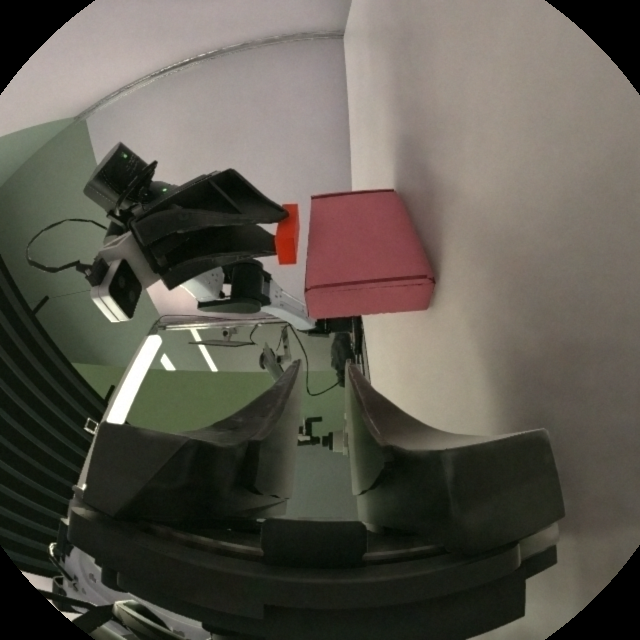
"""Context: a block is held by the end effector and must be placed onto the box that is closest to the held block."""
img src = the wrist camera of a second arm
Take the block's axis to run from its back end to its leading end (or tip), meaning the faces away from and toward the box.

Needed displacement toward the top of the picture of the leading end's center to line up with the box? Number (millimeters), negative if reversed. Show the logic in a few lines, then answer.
Leading end at [297, 232], box at [309, 246]
Gap along the axis ≈ 8.7 mm
Pushed straight on, it lands at [308, 231]
Its miss has a component of 15.6 px toward the top of the picture
Scale that way ≈ 1.25 px/mm
Offset = 15.6 / 1.25 = 12.5 mm
Answer: -12.5

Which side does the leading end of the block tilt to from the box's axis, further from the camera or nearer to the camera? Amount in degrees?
2° further

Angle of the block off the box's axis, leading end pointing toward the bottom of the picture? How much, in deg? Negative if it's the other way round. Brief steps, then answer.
Leading end at [297, 232]
10 mm back along its center line: [284, 232]
If it were straight, that would be at [284, 233]
The difference has a component of 0.5 px toward the top of the picture
At about 1.25 px/mm, that's 0.5 / 1.25 = 0.4 mm
Its back end leans asin(0.4 / 10) = 2° that way, so its leading end points toward the bottom of the picture
Answer: 2

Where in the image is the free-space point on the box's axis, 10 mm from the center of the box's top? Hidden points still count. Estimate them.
[297, 247]

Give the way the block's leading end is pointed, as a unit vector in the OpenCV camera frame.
[1.00, -0.01, -0.01]

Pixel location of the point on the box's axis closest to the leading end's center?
[298, 247]
